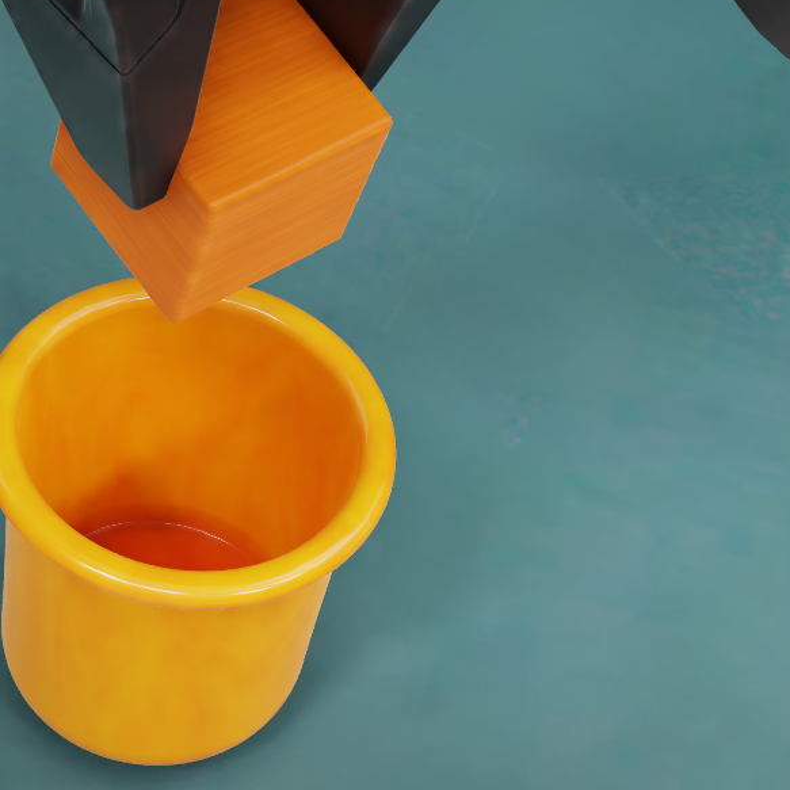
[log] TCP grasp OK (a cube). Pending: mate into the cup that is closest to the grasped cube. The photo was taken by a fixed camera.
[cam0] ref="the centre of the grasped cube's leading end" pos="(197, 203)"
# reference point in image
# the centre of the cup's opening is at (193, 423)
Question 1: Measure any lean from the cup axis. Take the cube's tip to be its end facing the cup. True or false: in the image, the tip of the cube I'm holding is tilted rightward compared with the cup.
False
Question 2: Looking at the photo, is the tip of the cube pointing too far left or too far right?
It's pointing too far left.
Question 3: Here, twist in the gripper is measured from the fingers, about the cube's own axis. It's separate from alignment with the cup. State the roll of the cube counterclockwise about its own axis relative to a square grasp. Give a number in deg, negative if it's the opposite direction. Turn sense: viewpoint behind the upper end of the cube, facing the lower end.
-1
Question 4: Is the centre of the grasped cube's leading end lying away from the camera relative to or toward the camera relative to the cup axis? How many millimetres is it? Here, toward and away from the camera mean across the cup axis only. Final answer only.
14.0 mm toward
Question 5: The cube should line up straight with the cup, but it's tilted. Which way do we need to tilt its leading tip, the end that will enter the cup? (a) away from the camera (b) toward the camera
b
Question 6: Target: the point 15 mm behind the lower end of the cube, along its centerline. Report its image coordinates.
(221, 130)
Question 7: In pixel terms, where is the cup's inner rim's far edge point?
(214, 294)
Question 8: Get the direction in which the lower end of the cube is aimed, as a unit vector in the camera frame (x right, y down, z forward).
[-0.31, 0.47, 0.83]
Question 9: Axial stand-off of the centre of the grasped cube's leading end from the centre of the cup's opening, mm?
58.8 mm
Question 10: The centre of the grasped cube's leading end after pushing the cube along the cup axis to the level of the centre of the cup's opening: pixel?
(149, 495)
